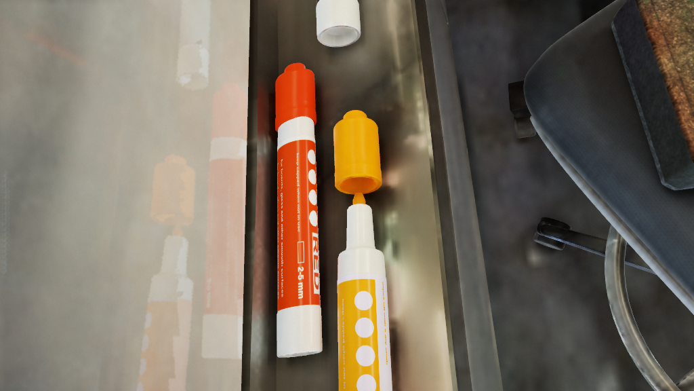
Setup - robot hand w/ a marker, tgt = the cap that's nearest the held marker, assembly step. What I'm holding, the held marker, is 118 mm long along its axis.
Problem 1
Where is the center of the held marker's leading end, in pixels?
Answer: (358, 193)
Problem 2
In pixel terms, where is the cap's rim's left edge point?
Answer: (340, 186)
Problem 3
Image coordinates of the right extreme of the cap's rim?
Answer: (377, 184)
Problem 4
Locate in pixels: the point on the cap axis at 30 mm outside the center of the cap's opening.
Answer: (362, 262)
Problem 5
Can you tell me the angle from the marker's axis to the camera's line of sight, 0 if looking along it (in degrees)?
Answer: 64 degrees
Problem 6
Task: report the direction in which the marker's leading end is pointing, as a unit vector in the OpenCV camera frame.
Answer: [-0.02, -0.90, 0.44]
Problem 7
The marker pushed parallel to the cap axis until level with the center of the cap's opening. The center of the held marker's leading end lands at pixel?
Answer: (358, 189)
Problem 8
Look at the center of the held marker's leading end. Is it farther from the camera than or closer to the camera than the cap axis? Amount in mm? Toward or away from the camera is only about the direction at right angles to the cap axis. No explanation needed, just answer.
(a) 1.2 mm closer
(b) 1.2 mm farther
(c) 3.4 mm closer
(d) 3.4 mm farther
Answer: d
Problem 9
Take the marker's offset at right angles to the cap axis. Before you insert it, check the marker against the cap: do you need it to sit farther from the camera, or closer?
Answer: Closer
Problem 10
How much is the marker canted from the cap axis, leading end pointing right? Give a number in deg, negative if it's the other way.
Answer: 1
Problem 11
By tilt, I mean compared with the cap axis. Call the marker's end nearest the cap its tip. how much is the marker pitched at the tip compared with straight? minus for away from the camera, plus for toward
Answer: -3°
